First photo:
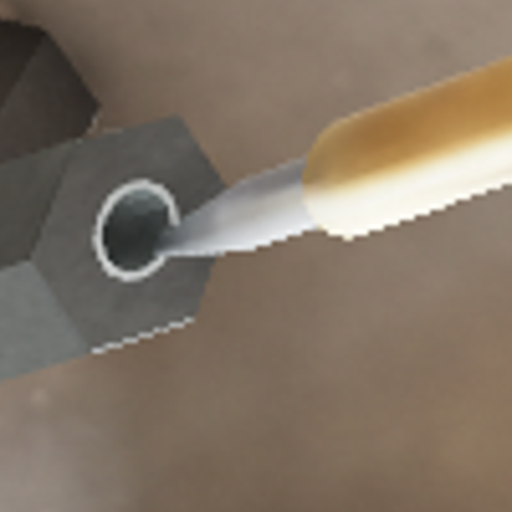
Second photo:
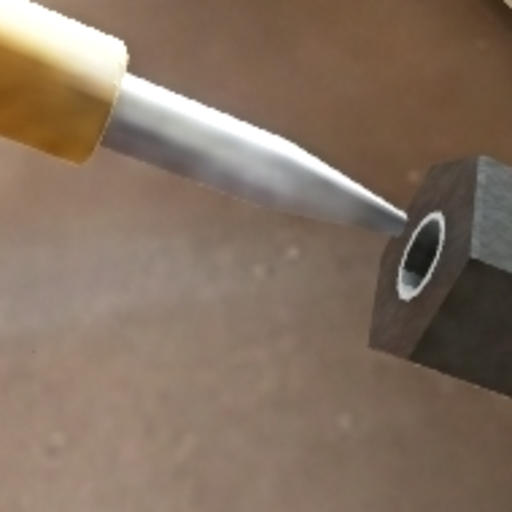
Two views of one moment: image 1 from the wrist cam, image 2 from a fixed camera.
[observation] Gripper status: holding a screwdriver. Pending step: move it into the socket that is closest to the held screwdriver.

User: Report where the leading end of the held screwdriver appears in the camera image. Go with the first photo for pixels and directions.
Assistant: (163, 244)

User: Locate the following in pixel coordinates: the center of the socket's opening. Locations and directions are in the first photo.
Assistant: (136, 229)

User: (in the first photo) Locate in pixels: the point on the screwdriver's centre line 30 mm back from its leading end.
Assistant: (383, 165)

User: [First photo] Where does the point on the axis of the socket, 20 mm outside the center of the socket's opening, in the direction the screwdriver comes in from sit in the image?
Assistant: (297, 177)

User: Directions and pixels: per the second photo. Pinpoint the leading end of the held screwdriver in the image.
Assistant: (401, 225)

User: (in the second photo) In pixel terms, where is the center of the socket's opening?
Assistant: (420, 255)

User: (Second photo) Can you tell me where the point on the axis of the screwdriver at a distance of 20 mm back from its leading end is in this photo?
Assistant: (178, 136)

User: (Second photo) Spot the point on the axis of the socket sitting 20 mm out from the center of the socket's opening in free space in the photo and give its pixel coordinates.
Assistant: (197, 166)

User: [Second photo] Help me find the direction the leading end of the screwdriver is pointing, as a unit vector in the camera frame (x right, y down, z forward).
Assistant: [0.86, 0.31, 0.41]

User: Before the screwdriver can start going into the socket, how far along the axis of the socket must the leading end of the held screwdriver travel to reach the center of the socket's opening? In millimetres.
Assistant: 2.3 mm

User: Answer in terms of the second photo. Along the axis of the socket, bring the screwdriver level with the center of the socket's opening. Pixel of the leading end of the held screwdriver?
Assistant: (424, 235)

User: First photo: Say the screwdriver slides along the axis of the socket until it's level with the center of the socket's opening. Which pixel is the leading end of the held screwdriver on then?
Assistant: (145, 250)

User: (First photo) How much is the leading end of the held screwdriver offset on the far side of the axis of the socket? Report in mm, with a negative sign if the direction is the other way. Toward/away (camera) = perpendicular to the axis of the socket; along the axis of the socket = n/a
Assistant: 0.6

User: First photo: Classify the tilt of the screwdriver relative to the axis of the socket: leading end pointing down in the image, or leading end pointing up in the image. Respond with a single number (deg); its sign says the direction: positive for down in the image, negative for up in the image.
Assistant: 1

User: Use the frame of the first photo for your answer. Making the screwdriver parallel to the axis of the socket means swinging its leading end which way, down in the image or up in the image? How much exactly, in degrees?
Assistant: up, 1°

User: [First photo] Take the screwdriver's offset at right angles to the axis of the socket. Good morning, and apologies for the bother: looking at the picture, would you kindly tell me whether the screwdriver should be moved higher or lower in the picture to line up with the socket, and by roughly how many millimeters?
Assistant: Higher, by 1.9 mm

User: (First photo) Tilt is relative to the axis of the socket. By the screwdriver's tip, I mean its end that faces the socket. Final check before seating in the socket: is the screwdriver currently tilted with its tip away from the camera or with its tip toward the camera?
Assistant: It is tilted with its tip 5° away from the camera.

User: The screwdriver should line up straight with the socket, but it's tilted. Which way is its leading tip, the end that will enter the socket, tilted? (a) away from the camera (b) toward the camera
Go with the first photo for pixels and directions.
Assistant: a
